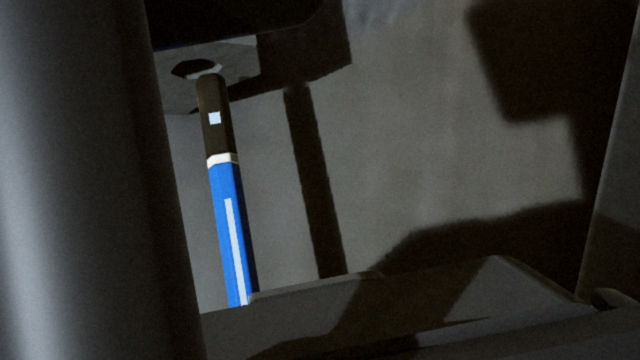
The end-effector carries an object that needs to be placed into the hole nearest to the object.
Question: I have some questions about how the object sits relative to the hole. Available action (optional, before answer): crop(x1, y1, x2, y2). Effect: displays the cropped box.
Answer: crop(120, 0, 290, 170)
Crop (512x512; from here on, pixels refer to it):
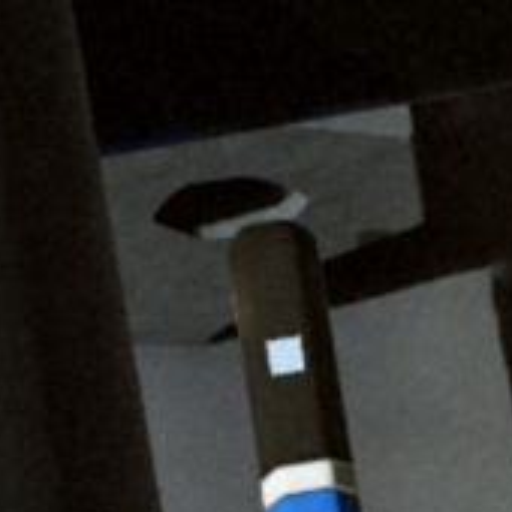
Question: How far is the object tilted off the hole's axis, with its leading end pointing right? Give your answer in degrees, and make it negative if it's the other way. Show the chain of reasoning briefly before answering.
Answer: Leading end at [268, 228]
20 mm back along its center line: [302, 441]
If it were straight, that would be at [298, 443]
The difference has a component of 4.8 px right
At about 11.73 px/mm, that's 4.8 / 11.73 = 0.4 mm
Its tail end leans asin(0.4 / 20) = 1° that way, so its leading end points left
Answer: -1
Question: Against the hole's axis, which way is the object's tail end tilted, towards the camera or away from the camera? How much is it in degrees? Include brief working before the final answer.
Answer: If it were straight, the object would be seen about 68° from end-on
It's seen about 66° from end-on
Its tail end leans 68 - 66 = 2° towards the camera, so its leading end points away from the camera
Answer: towards, 2°
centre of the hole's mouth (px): [230, 209]
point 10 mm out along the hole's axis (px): [244, 314]
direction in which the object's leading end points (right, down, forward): [-0.18, -0.95, 0.24]
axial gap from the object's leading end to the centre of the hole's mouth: 2.9 mm
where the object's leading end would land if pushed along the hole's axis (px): [264, 197]
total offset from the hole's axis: 3.6 mm
